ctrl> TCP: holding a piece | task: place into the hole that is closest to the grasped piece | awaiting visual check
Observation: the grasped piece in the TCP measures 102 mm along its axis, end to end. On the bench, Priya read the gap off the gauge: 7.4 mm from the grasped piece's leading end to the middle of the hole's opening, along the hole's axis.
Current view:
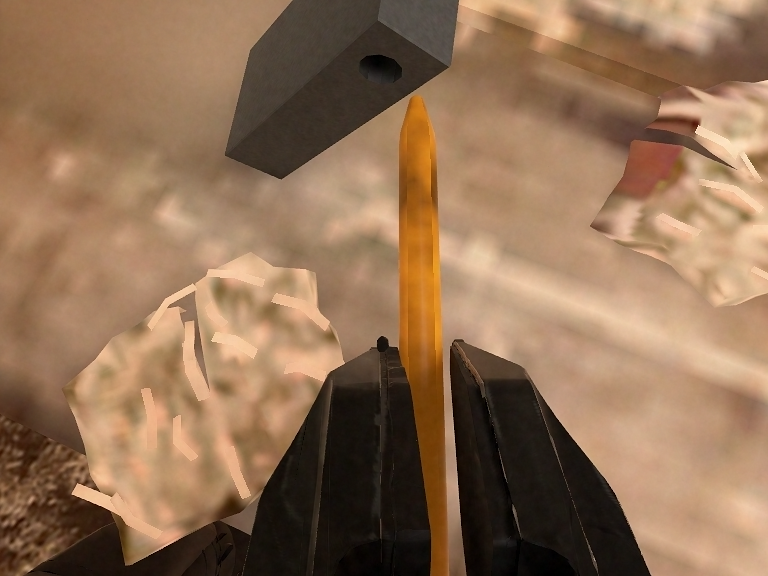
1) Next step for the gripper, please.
Tilt the piece's back end 7° to the left and 4° further from the camera, pivoting on its leading end. Move the piece 0.87 cm to the left and 0.28 cm further from the camera. Then slide it straight in.
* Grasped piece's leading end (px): [416, 97]
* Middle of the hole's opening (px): [380, 69]
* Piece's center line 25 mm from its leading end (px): [418, 201]
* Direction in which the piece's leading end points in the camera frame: [0.01, -0.94, 0.34]
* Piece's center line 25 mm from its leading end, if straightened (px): [401, 203]
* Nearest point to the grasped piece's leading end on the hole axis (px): [375, 98]
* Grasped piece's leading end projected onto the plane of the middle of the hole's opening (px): [420, 68]
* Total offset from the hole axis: 0.91 cm
